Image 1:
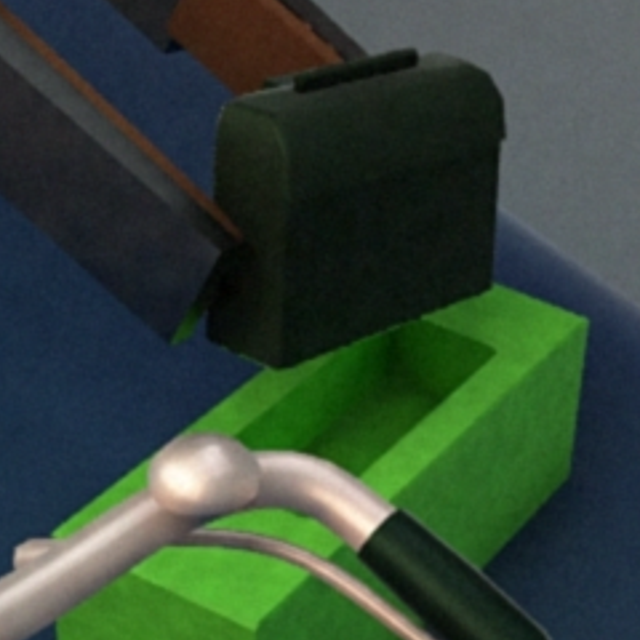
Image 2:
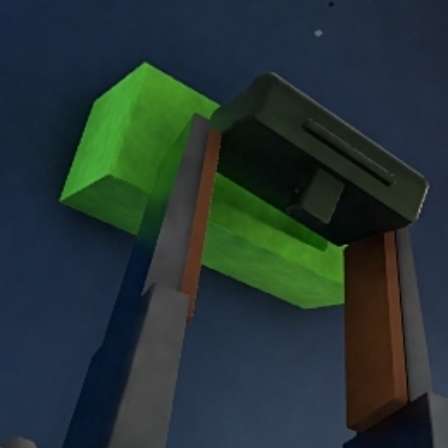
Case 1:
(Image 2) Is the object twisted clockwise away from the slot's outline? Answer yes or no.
Yes

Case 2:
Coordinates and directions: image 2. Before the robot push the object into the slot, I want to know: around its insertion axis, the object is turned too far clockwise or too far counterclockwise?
Too far clockwise

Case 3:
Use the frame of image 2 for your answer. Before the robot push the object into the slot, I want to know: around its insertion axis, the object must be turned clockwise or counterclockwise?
Counterclockwise

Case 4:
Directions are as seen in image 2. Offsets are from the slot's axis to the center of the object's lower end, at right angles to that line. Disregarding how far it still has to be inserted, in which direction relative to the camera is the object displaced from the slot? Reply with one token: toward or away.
toward

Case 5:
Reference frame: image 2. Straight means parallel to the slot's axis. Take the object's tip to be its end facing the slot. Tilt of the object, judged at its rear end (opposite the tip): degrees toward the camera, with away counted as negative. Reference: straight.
9.9°

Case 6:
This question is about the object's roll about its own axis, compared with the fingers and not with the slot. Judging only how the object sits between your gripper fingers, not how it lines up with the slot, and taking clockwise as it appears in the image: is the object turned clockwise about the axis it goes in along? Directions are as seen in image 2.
Yes
